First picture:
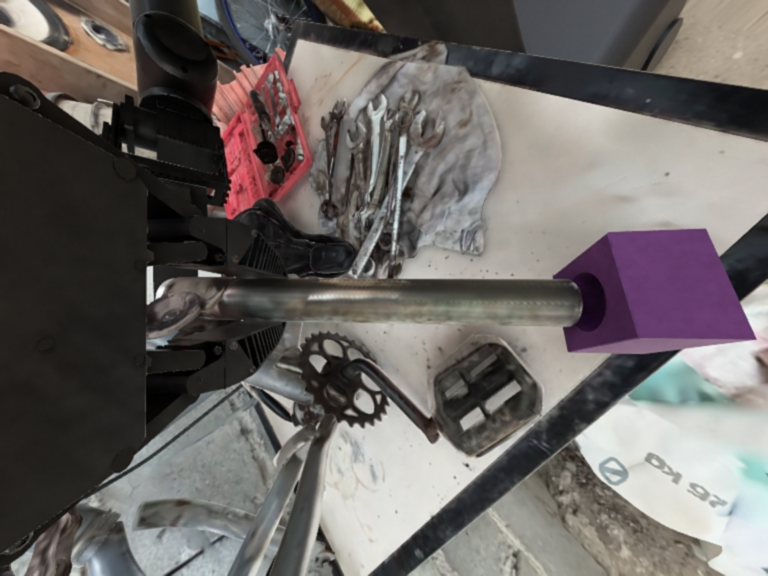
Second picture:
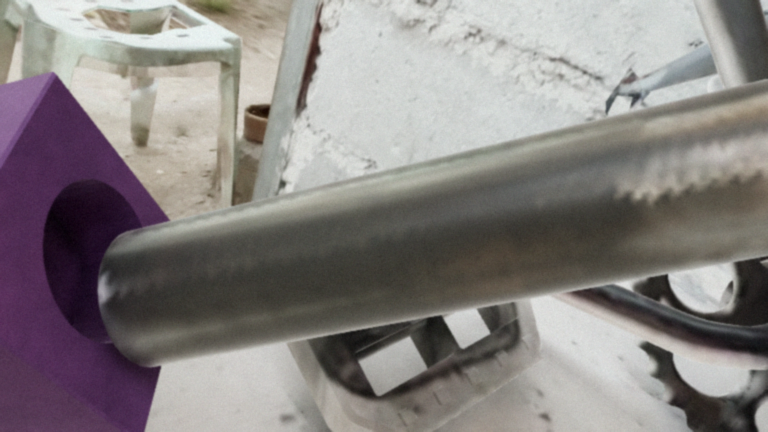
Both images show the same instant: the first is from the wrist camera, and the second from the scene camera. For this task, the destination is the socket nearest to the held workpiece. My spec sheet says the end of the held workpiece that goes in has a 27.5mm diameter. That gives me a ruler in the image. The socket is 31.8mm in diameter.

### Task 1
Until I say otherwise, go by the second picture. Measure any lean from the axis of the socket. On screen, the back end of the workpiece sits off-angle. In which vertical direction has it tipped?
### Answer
Up
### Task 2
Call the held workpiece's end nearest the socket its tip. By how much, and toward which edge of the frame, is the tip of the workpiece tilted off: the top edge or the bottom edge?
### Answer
2° toward the bottom edge
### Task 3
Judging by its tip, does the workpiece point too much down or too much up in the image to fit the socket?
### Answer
down
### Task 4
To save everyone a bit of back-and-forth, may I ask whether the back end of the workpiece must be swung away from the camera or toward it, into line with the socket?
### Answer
Away
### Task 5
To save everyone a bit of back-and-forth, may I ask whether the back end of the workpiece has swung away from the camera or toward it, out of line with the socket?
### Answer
Toward
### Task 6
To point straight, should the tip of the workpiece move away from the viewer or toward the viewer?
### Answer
toward
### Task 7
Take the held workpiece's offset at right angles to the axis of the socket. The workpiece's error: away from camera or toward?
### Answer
Away from the camera.
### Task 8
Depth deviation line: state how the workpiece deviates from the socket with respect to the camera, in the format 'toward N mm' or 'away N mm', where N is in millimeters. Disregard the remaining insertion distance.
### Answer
away 6.0 mm
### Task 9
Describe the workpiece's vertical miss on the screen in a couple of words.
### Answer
Too far down
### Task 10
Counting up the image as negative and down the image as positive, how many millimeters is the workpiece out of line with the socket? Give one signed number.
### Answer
+8.7 mm
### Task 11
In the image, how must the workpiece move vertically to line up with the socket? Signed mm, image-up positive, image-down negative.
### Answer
+8.7 mm
